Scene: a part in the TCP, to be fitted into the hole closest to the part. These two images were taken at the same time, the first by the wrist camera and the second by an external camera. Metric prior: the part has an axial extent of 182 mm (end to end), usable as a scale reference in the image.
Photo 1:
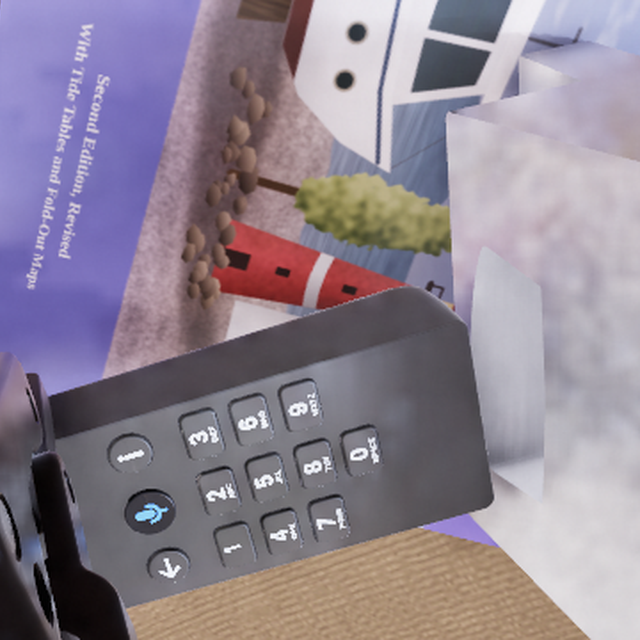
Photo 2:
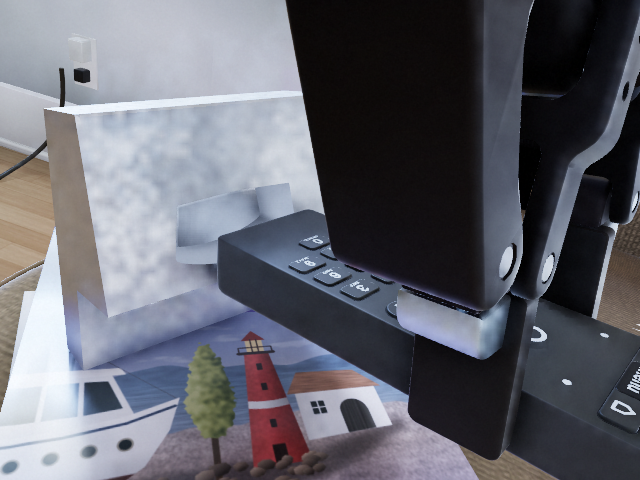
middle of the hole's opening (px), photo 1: [505, 376]
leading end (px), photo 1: [462, 389]
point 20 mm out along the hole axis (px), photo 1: [406, 401]
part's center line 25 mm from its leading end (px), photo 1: [342, 425]
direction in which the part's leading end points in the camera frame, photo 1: [0.95, -0.29, -0.06]
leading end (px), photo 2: [263, 249]
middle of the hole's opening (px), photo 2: [239, 225]
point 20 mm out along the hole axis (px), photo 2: [275, 238]
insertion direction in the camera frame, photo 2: [-0.66, -0.23, 0.71]
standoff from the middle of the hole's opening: 4 mm
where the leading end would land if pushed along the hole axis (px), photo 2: [257, 246]
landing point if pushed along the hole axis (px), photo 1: [479, 385]

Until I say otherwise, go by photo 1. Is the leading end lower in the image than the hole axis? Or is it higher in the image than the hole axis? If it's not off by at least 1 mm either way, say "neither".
neither

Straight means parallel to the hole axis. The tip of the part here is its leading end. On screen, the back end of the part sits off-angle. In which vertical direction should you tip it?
Up

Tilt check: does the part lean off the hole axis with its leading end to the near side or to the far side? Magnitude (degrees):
8 deg to the near side

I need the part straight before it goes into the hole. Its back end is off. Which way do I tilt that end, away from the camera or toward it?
Toward the camera.

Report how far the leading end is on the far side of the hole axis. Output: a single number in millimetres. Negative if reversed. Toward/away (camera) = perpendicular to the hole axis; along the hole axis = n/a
12

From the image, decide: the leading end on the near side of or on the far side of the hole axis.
far side

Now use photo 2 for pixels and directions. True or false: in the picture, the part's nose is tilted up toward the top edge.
True

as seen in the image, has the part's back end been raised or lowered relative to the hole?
it's been lowered.

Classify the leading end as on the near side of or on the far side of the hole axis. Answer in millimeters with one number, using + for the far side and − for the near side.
11
